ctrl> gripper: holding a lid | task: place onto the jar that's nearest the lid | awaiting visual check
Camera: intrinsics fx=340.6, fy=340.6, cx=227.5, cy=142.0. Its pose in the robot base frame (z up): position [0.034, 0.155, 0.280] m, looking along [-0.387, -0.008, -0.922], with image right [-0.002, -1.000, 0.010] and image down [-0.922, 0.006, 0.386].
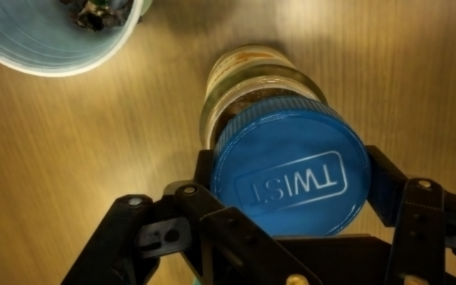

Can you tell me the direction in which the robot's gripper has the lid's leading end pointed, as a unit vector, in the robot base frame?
[0.00, -0.02, -1.00]
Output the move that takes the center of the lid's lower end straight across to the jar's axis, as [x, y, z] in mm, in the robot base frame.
[8.1, 7.0, 0.0]
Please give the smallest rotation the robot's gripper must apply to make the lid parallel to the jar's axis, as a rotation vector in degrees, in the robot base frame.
[1, 0, 0]
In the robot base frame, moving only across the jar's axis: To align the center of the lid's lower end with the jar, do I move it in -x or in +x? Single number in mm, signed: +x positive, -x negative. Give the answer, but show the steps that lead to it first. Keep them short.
Move right ≈ -3.8 mm, along [0.34, -0.94, 0.00]
Move away from the camera ≈ -10.0 mm, along [-0.94, -0.34, 0.00]
x: -3.8 × 0.34 + -10.0 × -0.94 = 8.1 mm
Answer: 8.1
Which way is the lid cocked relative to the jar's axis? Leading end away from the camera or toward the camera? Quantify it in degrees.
0°
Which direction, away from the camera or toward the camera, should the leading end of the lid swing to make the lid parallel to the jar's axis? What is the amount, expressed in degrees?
0°
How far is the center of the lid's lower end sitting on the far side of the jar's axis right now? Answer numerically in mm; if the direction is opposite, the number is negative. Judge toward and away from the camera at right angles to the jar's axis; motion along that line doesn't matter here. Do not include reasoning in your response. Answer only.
10.0
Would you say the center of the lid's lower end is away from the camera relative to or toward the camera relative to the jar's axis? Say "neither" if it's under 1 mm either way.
Away
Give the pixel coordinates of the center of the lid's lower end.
(284, 166)
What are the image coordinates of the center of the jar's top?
(270, 147)
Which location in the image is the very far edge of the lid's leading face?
(303, 223)
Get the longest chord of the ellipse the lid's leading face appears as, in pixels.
147 px
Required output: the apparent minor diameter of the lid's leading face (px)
129 px
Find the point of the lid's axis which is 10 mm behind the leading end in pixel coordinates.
(287, 176)
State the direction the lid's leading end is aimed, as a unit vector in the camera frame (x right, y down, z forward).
[0.01, -0.38, 0.92]
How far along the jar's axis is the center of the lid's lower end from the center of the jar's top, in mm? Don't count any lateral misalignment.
5.6 mm
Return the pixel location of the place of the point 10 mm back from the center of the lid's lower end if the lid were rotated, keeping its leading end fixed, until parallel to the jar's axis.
(288, 176)
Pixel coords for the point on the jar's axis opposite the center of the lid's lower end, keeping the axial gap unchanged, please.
(271, 151)
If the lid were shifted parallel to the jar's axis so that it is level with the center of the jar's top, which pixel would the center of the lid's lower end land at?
(282, 161)
